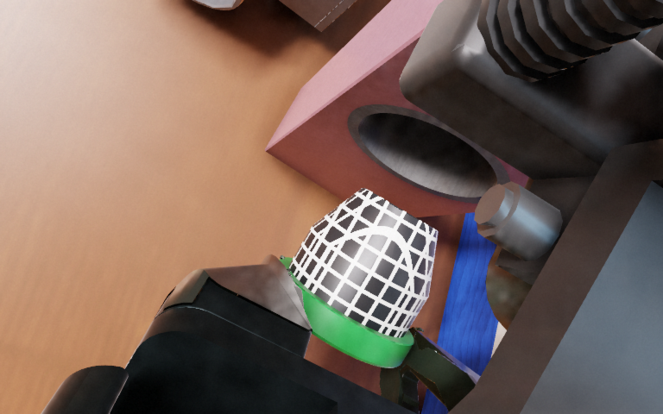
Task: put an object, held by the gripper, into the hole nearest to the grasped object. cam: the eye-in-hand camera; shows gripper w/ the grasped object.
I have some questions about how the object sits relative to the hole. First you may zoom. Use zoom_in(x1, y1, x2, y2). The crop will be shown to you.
zoom_in(230, 20, 600, 390)
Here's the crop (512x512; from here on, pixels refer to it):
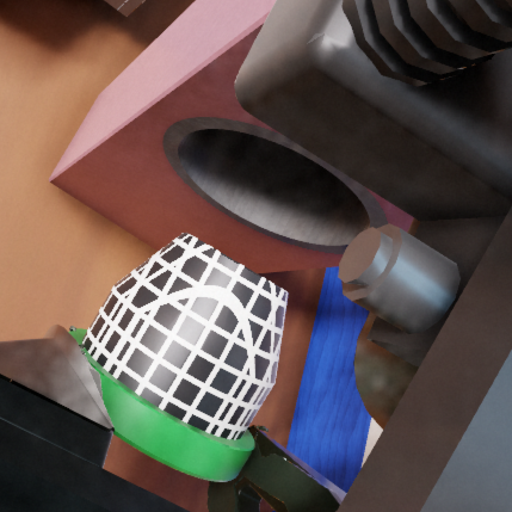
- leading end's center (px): (236, 261)
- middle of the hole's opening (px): (269, 191)
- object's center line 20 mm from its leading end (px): (186, 344)
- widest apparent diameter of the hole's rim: 209 px
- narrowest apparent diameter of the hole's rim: 83 px
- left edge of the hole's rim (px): (178, 147)
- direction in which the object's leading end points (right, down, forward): [0.51, -0.86, -0.06]
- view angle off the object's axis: 90 degrees
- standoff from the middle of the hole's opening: 18.2 mm
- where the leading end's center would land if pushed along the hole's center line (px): (273, 188)

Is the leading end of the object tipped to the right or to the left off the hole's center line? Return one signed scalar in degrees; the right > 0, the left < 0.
4

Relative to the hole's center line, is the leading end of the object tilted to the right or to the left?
right

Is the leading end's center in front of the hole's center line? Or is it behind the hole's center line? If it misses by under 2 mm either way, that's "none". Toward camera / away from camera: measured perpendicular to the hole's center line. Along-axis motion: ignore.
in front

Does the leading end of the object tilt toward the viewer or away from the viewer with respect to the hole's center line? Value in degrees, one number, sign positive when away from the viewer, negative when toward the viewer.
-17

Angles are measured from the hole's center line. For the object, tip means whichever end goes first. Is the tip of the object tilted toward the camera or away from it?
toward

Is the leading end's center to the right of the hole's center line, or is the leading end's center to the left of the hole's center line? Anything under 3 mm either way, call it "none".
none
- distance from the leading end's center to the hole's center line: 2.5 mm
